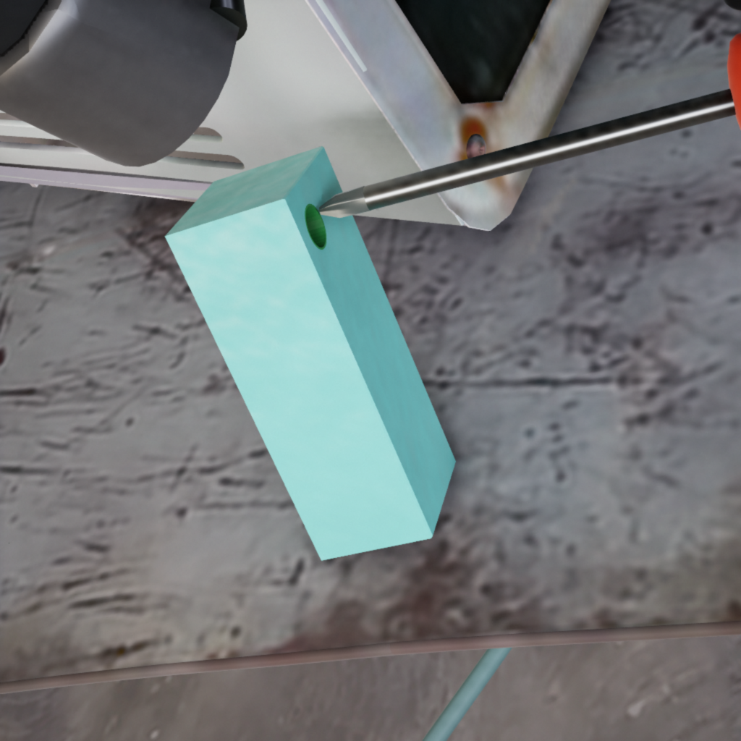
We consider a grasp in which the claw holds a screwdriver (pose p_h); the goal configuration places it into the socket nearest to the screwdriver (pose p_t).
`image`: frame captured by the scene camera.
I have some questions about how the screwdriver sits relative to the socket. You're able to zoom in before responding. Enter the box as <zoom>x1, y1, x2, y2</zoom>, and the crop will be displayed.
<zoom>280, 160, 410, 290</zoom>
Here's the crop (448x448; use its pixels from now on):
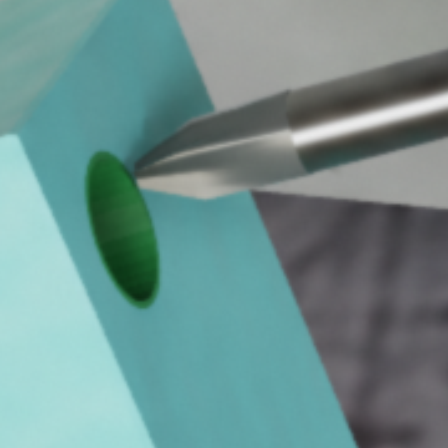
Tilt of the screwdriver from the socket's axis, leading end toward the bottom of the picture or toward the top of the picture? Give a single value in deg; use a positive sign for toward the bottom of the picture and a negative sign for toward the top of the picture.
-2
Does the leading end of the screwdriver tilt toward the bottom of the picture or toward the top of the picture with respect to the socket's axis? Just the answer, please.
up
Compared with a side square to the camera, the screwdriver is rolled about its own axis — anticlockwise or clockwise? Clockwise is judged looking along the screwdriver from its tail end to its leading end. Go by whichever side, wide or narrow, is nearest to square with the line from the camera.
anticlockwise
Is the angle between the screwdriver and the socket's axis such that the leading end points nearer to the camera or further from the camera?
nearer
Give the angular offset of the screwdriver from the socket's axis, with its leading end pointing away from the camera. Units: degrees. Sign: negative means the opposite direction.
-6
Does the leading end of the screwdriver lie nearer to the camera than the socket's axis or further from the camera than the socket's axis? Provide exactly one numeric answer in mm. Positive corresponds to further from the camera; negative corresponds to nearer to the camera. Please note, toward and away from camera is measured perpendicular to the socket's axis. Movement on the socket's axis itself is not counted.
2.6
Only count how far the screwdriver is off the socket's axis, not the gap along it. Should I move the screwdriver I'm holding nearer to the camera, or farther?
I should move it nearer.
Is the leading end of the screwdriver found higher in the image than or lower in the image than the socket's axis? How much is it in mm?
3.3 mm higher
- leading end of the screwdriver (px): (136, 175)
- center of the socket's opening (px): (123, 229)
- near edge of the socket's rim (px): (96, 238)
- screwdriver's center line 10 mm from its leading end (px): (273, 139)
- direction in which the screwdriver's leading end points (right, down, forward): [-0.94, 0.22, 0.26]
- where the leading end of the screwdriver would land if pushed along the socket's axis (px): (122, 179)
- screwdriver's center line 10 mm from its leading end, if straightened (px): (267, 135)
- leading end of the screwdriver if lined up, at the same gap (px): (137, 225)
